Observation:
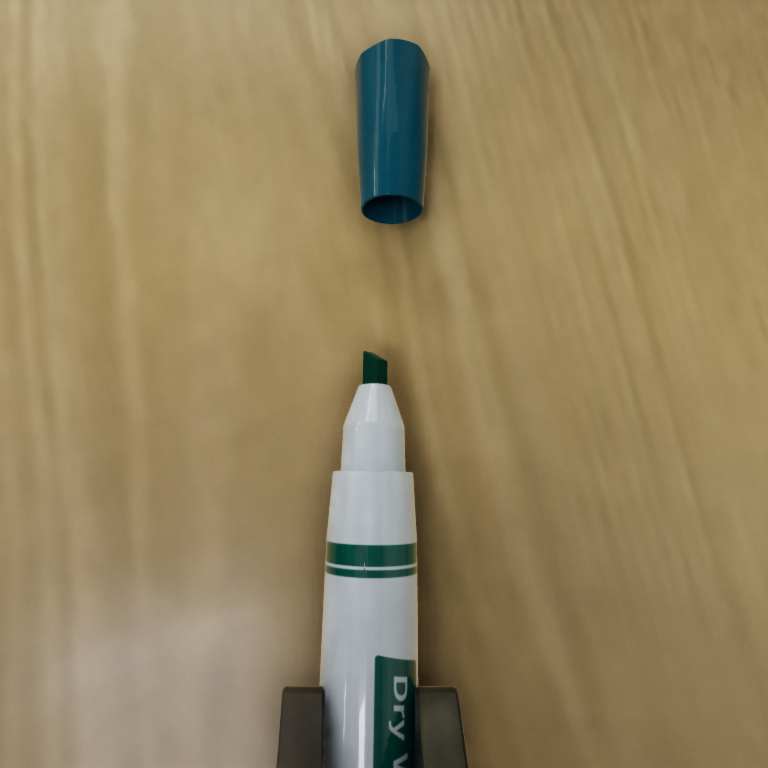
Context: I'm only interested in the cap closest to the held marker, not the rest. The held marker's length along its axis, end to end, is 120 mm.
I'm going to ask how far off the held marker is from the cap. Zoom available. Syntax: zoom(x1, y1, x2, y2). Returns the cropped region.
zoom(230, 50, 630, 450)
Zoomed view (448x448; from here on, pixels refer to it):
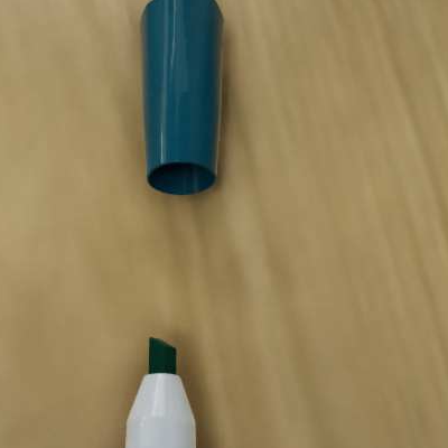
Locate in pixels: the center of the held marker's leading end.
[159, 336]
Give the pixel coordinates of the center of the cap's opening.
[181, 179]
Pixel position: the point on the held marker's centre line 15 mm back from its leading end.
[158, 418]
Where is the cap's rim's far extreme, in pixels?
[180, 194]
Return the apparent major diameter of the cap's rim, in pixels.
66
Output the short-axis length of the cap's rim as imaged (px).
32
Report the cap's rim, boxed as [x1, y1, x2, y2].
[148, 162, 214, 194]
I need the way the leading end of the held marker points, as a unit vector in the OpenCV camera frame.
[0.02, -0.98, 0.19]
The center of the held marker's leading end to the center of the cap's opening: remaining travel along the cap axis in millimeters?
33 mm
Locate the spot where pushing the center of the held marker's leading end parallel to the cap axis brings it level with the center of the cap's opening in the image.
[161, 170]
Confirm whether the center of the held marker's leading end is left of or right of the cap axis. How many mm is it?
4 mm left
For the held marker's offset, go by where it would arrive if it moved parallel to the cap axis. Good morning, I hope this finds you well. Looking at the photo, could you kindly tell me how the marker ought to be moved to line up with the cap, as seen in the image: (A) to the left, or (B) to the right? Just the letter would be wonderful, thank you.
B
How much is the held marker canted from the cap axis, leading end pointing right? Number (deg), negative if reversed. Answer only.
1
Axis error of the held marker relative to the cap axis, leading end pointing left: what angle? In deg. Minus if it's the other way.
-1
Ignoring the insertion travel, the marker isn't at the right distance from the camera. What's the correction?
Move it farther from the camera.
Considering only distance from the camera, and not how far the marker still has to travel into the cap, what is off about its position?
It is too close to the camera
